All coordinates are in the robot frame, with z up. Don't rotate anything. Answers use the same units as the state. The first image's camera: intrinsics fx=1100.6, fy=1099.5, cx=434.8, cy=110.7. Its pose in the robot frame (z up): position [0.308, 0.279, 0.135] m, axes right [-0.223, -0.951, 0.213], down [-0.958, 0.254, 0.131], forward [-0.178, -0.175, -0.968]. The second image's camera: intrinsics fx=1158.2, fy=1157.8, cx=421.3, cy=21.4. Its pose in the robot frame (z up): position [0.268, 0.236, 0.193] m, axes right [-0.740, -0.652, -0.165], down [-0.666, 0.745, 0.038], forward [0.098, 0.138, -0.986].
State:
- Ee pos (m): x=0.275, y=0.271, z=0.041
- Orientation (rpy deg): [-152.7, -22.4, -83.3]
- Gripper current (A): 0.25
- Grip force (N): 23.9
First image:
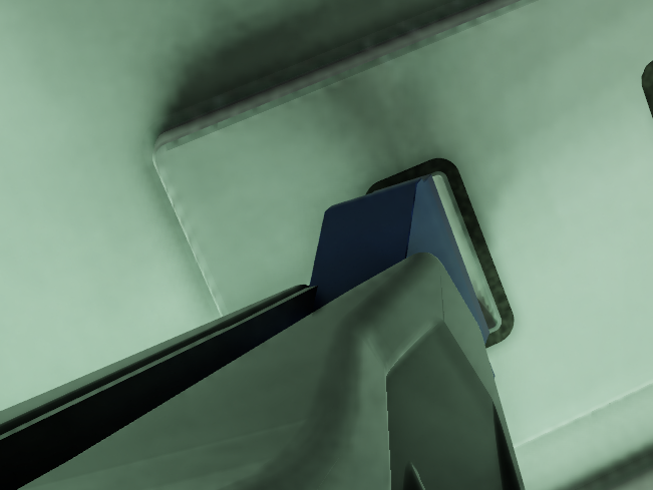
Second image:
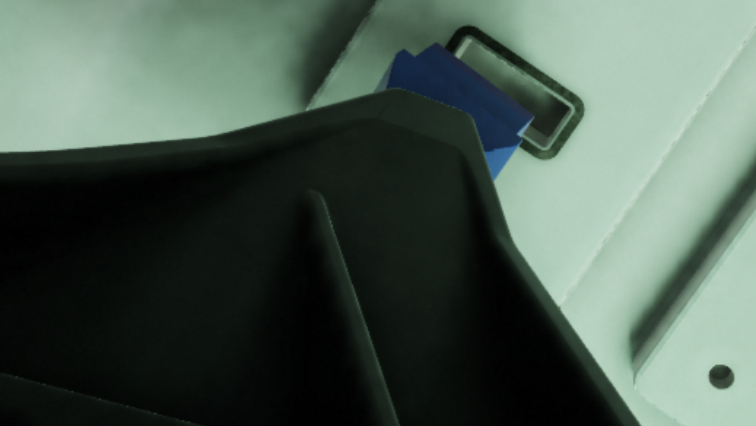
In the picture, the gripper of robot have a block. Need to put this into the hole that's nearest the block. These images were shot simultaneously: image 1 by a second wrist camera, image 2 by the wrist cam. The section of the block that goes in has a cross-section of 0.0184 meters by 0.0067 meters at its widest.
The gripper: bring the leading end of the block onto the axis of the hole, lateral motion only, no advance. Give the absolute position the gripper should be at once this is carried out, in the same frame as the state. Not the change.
x=0.272, y=0.269, z=0.041
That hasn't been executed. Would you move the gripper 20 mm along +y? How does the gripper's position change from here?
x=0.000, y=0.020, z=0.000
